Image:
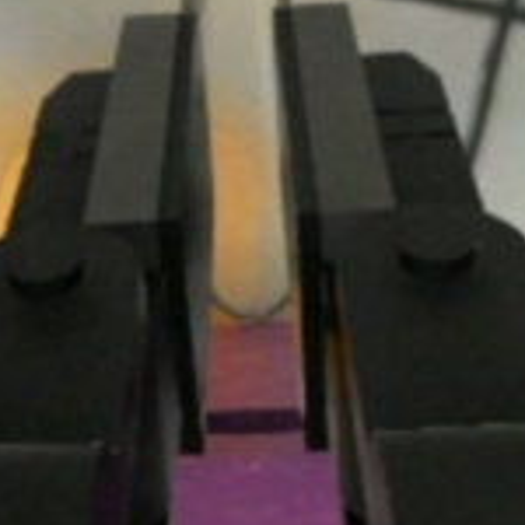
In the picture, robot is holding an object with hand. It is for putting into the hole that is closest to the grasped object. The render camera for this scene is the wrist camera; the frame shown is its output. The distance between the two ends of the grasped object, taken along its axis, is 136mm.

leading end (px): [253, 319]
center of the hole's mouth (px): [257, 421]
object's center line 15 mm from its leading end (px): [245, 183]
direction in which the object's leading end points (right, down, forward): [0.07, 0.92, 0.40]
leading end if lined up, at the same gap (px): [251, 302]
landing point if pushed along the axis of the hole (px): [259, 442]

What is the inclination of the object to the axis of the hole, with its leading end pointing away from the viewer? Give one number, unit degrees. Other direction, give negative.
5

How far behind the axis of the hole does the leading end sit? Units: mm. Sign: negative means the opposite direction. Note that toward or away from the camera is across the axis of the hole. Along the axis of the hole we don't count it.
-5.2
